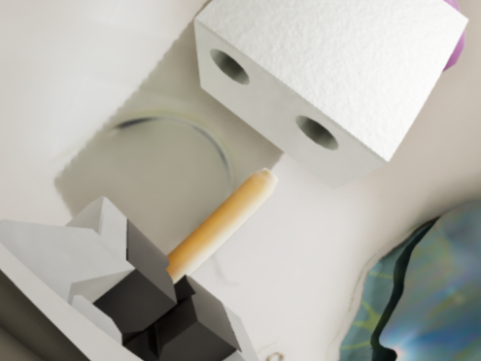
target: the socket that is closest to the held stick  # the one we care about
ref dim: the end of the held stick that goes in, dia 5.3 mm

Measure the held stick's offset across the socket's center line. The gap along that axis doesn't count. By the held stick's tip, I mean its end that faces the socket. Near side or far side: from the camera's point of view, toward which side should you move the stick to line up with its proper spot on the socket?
Far side
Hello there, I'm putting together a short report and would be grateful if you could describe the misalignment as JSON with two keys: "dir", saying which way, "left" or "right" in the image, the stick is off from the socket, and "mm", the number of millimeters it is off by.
{"dir": "left", "mm": 1.9}
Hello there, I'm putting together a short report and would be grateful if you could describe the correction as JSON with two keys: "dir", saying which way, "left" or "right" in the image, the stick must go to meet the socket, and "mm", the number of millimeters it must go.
{"dir": "right", "mm": 1.9}
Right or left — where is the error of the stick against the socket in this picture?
Left
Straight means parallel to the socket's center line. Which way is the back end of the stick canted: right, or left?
It's canted left.
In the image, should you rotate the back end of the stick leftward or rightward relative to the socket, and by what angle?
Rightward, 5.3°
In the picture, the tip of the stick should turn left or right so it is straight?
left
